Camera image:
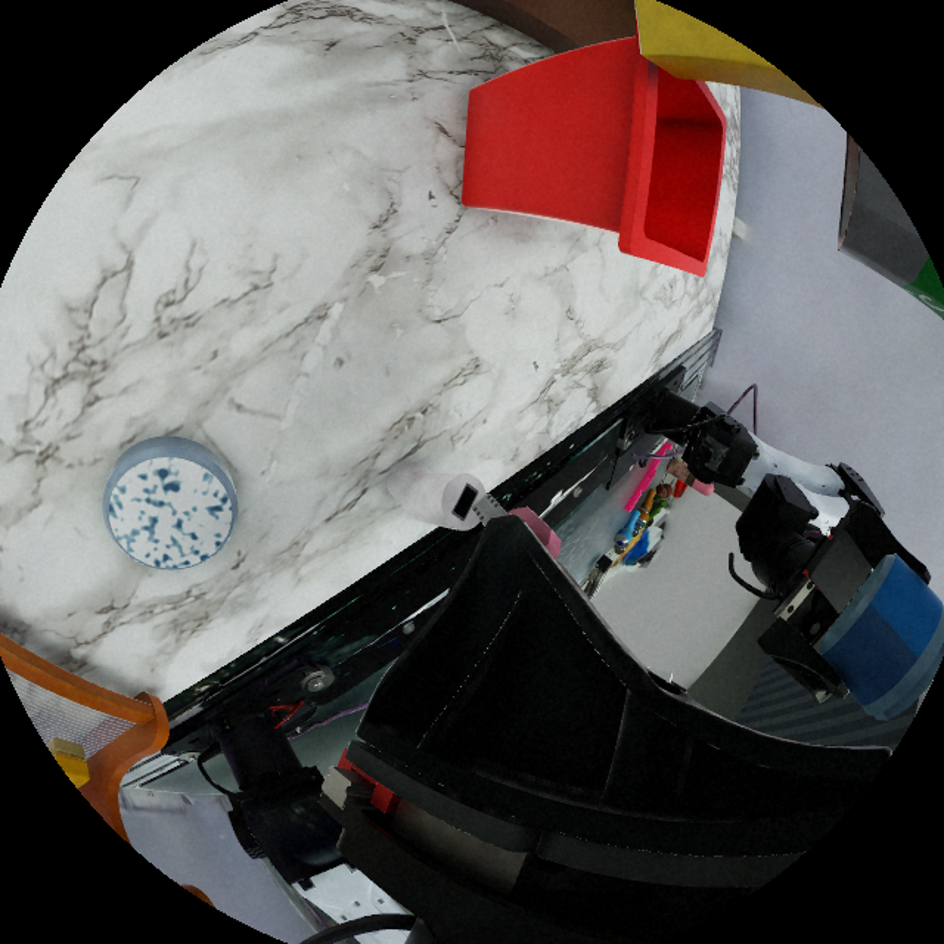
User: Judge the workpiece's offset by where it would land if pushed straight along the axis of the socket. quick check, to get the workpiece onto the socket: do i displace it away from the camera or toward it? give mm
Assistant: away from the camera, 3 mm
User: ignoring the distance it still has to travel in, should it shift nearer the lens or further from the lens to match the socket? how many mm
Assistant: further from the lens, 3 mm
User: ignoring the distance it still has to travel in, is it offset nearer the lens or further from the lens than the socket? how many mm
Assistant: nearer the lens, 3 mm
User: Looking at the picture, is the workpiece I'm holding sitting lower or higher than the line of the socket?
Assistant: higher
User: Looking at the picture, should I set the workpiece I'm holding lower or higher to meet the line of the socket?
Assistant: lower
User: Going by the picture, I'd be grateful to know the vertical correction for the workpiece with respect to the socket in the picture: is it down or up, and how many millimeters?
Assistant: Down, 1 mm
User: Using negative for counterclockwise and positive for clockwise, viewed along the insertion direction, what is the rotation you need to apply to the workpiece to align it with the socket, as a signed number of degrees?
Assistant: -8°
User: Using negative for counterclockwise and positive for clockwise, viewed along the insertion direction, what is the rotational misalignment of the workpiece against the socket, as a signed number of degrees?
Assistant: +8°
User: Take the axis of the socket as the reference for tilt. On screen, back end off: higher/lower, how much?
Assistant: Lower, 23°
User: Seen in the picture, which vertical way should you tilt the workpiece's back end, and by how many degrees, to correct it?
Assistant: Up, 23°
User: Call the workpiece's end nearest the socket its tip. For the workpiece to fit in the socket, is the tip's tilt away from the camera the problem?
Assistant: Yes
